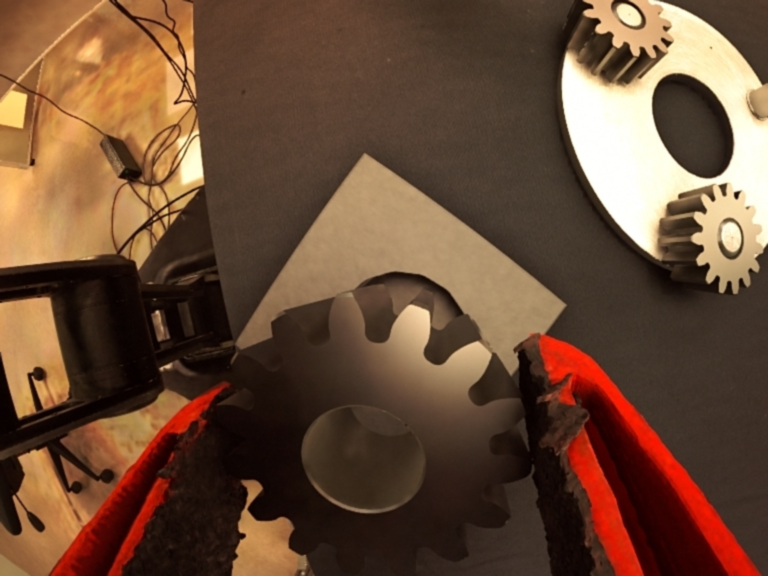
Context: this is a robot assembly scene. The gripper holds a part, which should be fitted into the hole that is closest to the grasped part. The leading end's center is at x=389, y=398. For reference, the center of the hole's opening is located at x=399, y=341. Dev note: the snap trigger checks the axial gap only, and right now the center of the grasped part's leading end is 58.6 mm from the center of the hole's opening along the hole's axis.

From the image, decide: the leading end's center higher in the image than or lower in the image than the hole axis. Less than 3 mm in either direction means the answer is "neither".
neither
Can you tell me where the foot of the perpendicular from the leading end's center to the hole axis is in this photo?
x=364, y=404
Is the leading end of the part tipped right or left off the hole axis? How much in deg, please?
0 deg
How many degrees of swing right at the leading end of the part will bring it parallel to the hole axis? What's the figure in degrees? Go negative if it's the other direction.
0
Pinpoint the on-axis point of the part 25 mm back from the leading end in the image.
x=362, y=462
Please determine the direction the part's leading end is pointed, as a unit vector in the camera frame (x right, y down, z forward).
[0.15, -0.05, 0.99]
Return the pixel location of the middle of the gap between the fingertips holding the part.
x=376, y=401
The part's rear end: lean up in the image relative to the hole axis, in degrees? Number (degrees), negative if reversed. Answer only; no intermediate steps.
+1
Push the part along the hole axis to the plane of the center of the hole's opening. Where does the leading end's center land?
x=413, y=337
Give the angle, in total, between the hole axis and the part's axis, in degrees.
1 deg
